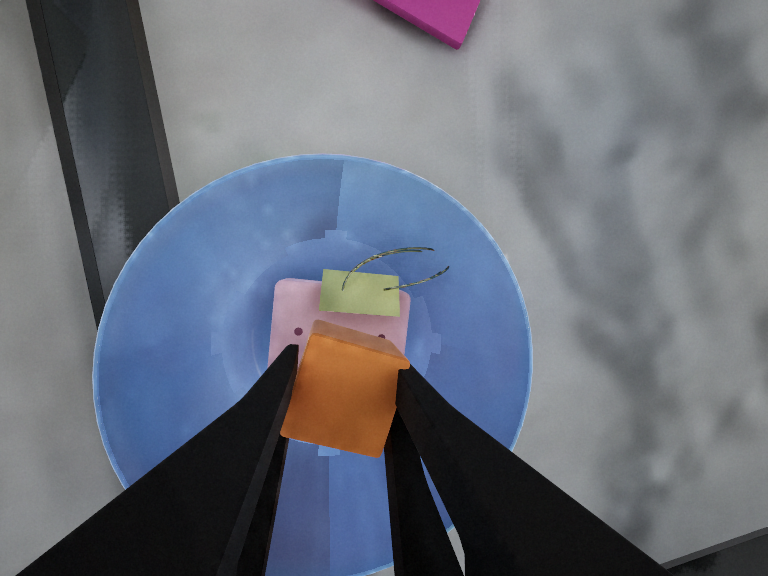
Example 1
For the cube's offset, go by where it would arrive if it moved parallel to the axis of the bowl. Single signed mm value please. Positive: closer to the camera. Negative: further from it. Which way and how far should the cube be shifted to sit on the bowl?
-1.8
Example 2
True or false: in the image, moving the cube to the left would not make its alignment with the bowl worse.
True
